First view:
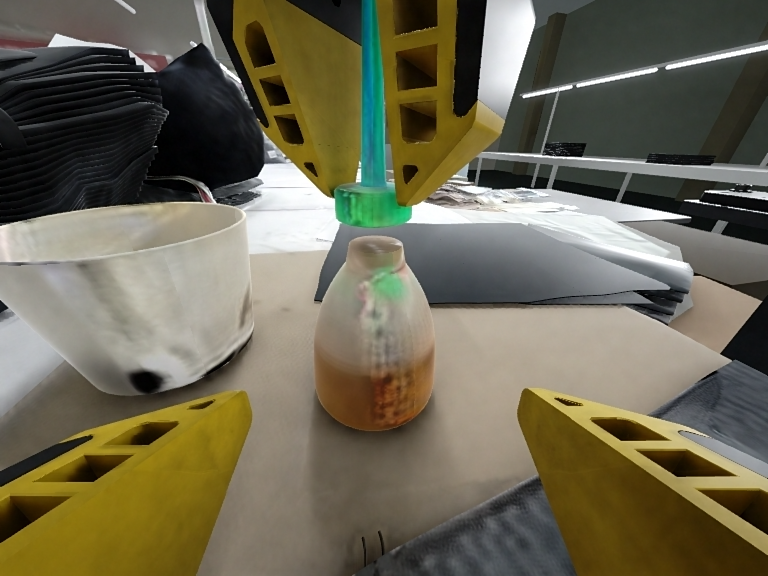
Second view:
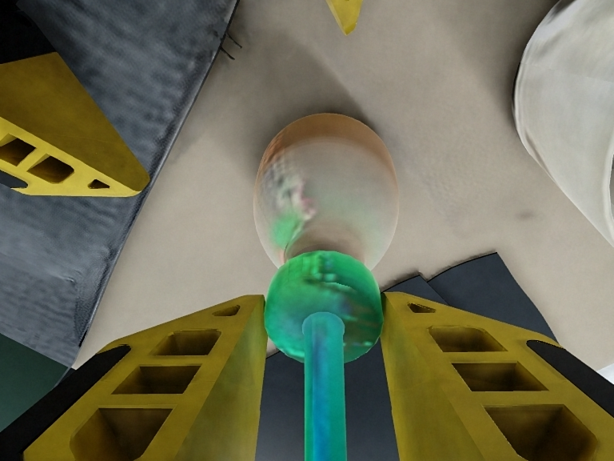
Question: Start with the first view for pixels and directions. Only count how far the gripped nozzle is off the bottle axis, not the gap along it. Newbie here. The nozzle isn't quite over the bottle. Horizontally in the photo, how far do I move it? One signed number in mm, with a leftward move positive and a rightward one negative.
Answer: -0.9 mm
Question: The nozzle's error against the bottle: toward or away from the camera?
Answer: Toward
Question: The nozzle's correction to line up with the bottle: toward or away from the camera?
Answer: Away
